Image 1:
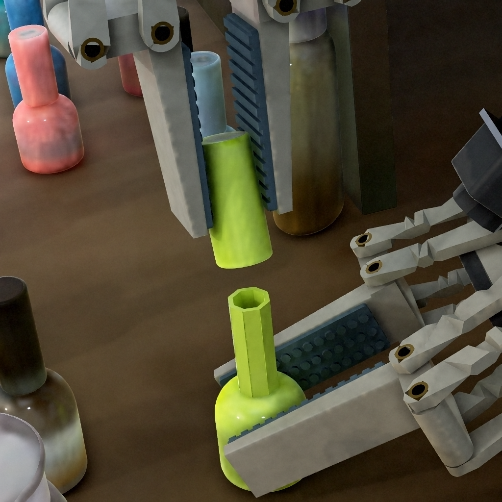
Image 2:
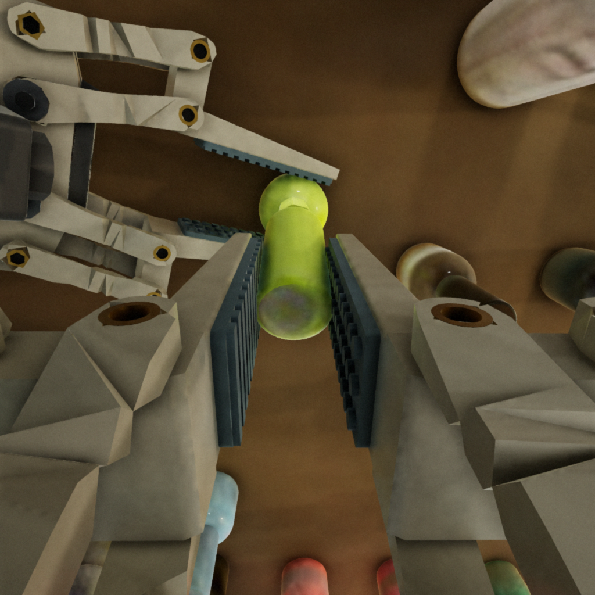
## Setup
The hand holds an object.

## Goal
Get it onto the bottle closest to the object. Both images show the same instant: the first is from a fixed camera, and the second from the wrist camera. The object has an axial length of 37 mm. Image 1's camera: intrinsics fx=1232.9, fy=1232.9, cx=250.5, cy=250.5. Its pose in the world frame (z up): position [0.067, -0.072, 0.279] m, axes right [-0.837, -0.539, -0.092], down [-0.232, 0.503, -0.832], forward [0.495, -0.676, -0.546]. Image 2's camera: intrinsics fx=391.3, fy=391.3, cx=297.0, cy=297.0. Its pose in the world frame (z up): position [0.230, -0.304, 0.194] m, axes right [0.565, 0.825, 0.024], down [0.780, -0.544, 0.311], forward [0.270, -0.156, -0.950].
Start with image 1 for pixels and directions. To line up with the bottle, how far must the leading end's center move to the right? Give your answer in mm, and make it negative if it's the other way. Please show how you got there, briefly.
Leading end at [244, 260], bottle at [248, 299]
Gap along the axis ≈ 13.5 mm
Pushed straight on, it lands at [249, 297]
Its miss has a component of 0.7 px to the right
Scale that way ≈ 3.37 px/mm
Offset = 0.7 / 3.37 = 0.2 mm
Answer: -0.2
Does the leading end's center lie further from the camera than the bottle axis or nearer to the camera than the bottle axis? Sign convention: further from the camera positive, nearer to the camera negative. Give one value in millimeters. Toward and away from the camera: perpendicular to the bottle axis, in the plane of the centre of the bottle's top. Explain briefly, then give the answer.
Leading end at [244, 260], bottle at [248, 299]
Gap along the axis ≈ 13.5 mm
Pushed straight on, it lands at [249, 297]
Its miss has a component of 1.2 px further from the camera
Scale that way ≈ 1.95 px/mm
Offset = 1.2 / 1.95 = 0.6 mm
Answer: +0.6
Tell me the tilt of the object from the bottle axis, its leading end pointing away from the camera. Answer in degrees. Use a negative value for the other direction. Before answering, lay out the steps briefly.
If it were straight, the object would be seen about 56° from end-on
It's seen about 75° from end-on
Its back end leans 75 - 56 = 19° further from the camera, so its leading end points nearer to the camera
Answer: -19
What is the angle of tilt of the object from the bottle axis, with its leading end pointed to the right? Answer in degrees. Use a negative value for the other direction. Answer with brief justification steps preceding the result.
Leading end at [244, 260]
30 mm back along its center line: [224, 160]
If it were straight, that would be at [234, 170]
The difference has a component of 9.4 px to the left
At about 3.56 px/mm, that's 9.4 / 3.56 = 2.6 mm
Its back end leans asin(2.6 / 30) = 5° that way, so its leading end points to the right
Answer: +5
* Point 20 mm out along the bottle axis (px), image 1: [242, 242]
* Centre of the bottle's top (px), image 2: [294, 224]
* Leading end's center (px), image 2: [294, 232]
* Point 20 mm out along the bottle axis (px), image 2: [296, 234]
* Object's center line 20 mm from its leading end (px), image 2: [294, 270]
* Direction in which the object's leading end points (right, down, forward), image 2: [0.00, -0.61, 0.80]
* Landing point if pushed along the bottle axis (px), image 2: [293, 226]
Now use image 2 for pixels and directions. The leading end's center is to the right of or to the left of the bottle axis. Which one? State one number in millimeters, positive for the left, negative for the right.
+0.4
